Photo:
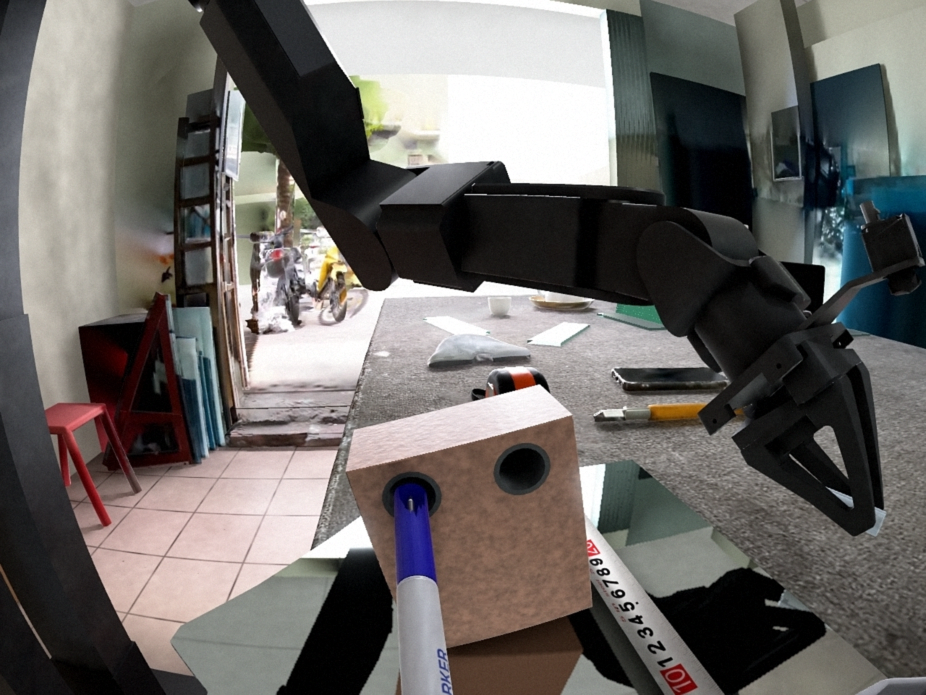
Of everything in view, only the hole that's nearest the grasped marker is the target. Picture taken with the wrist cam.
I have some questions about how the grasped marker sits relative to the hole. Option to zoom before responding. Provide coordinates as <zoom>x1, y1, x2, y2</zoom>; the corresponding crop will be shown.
<zoom>320, 430, 470, 580</zoom>
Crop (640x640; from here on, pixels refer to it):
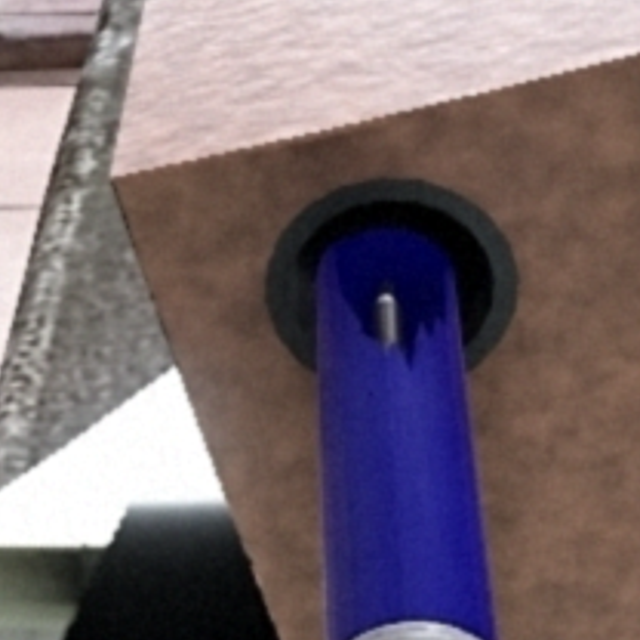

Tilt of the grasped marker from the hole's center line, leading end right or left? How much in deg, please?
1 degree right

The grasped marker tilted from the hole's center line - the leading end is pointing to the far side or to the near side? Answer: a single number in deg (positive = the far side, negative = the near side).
-8

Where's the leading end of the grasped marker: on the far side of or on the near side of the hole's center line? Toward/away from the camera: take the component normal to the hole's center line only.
Near side

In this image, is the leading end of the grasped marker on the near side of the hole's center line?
Yes
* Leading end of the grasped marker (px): [384, 278]
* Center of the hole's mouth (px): [392, 289]
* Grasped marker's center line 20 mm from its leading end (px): [397, 464]
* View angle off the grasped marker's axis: 38 degrees
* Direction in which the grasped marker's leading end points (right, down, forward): [-0.14, -0.34, 0.93]
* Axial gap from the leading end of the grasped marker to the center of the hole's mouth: 2.2 mm
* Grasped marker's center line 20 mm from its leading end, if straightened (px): [398, 429]
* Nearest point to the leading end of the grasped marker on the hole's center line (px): [393, 304]
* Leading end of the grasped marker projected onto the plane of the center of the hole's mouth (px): [383, 264]
